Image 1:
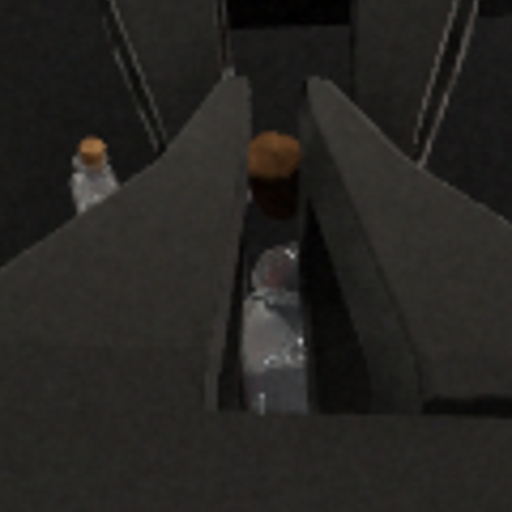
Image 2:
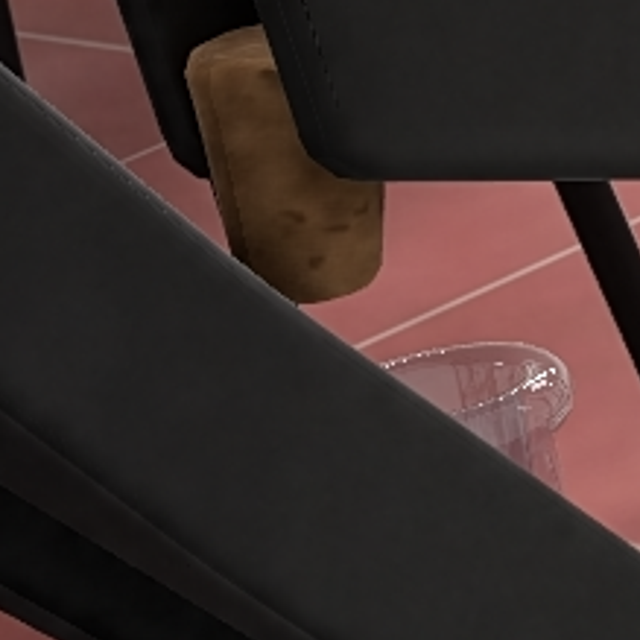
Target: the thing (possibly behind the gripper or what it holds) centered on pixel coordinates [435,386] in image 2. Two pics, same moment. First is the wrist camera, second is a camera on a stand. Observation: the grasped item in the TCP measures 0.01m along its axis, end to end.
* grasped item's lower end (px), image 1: [282, 206]
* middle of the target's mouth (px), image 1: [294, 270]
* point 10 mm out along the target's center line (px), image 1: [290, 210]
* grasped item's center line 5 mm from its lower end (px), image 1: [276, 180]
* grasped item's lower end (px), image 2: [309, 292]
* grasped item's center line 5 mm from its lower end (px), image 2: [300, 163]
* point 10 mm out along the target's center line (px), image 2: [374, 140]
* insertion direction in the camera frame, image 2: [0.21, 0.91, 0.36]
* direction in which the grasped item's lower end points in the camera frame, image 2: [0.04, 0.94, 0.34]
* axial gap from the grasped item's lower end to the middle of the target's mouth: 6 mm
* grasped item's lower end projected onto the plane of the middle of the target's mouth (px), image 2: [346, 439]
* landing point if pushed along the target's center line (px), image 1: [284, 241]
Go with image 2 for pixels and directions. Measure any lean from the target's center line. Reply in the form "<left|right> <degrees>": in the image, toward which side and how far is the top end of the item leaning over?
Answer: right 10
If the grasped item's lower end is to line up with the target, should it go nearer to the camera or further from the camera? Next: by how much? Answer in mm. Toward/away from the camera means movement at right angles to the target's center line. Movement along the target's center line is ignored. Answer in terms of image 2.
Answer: further, 4 mm
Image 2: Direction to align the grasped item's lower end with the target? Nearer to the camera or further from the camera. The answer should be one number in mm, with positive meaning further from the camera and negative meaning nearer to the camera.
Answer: +4
